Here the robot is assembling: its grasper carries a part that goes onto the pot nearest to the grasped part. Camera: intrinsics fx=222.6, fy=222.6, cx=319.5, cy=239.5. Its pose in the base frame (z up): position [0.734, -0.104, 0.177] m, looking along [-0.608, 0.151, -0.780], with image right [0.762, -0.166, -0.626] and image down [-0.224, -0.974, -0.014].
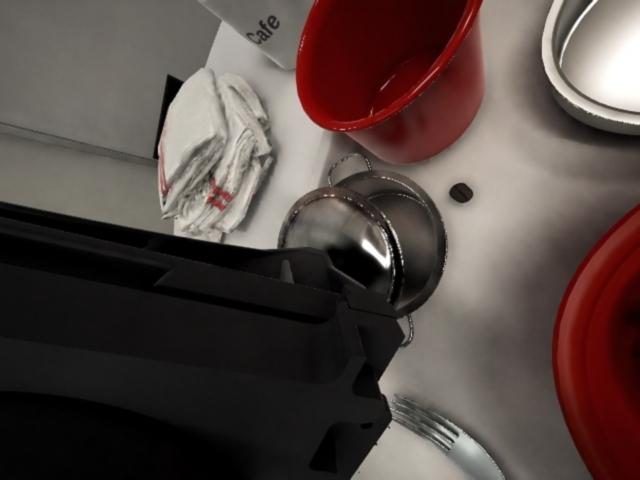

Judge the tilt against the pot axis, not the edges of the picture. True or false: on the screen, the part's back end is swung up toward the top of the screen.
False

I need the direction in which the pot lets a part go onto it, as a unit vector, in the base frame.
[0.00, 0.00, -1.00]

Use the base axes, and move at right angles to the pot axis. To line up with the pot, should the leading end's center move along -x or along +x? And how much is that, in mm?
+x, 17.8 mm

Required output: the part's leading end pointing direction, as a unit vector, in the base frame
[0.00, 0.12, -0.99]

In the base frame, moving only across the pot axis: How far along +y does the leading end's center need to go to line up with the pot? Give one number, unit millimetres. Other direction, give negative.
7.4

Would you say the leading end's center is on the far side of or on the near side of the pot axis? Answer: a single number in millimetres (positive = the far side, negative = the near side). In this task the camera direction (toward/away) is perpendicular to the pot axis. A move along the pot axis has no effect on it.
16.7

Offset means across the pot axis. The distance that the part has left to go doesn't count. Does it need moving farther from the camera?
No.
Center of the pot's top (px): [362, 245]
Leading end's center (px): [329, 262]
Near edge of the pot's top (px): [447, 238]
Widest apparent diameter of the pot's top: 152 px
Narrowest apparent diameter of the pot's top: 140 px
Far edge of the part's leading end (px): [284, 264]
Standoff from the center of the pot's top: 15.3 mm
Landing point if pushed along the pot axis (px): [342, 261]
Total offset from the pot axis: 19.3 mm
